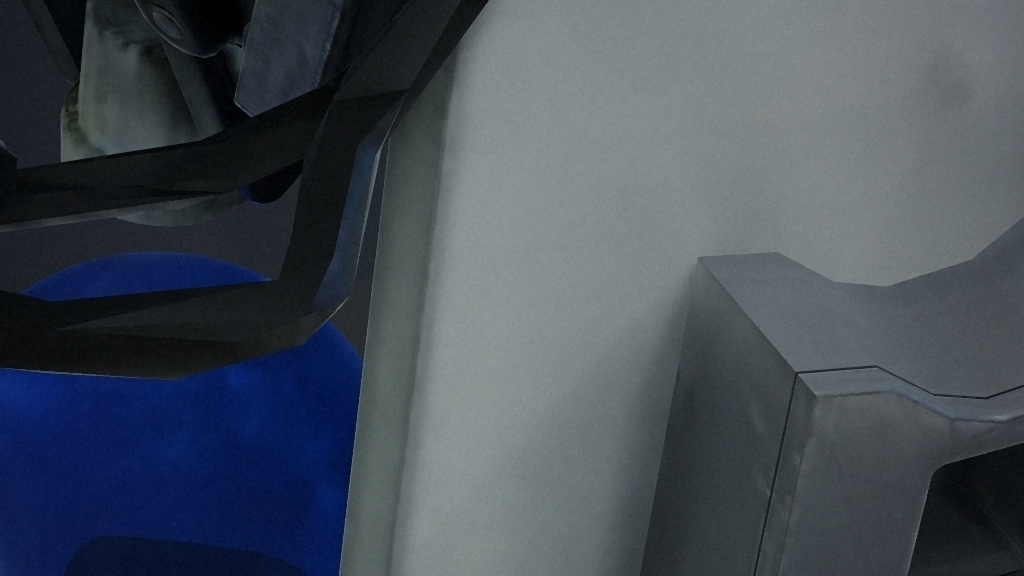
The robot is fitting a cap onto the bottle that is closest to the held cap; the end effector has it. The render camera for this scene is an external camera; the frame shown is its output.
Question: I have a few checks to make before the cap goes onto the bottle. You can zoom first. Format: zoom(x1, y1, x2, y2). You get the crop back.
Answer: zoom(0, 0, 430, 430)
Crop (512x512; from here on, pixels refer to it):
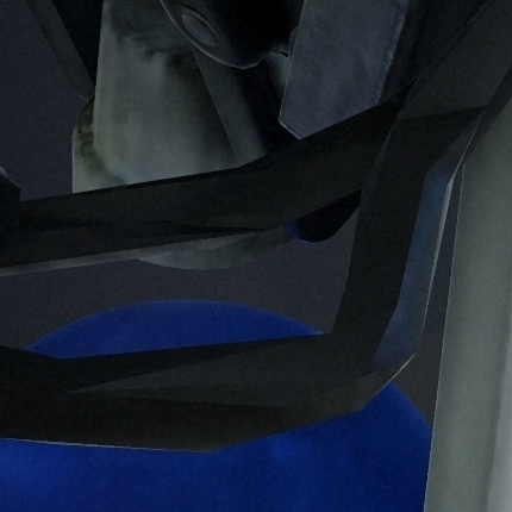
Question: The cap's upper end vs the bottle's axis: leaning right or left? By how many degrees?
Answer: left, 1.5°
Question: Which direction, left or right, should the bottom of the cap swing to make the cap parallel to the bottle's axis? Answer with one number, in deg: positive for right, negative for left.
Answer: -1.5
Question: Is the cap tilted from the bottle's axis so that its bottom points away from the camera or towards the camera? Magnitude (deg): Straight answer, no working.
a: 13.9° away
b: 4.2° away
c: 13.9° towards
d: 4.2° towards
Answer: b
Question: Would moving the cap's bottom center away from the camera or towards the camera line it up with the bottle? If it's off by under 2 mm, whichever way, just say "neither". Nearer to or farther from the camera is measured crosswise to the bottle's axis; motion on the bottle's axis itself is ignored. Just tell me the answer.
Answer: away
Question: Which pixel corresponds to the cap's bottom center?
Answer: (195, 190)
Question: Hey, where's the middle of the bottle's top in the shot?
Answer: (198, 339)
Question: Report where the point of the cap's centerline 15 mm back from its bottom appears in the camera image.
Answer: (198, 78)
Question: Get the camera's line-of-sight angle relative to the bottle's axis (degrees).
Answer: 51.7°
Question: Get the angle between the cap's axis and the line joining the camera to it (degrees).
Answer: 49.4°
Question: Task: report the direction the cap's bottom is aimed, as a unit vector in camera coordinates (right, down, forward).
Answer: [-0.08, 0.74, 0.67]
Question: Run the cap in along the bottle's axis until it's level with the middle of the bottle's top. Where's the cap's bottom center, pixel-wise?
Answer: (184, 355)
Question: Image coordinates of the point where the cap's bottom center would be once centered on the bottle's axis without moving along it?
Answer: (209, 174)
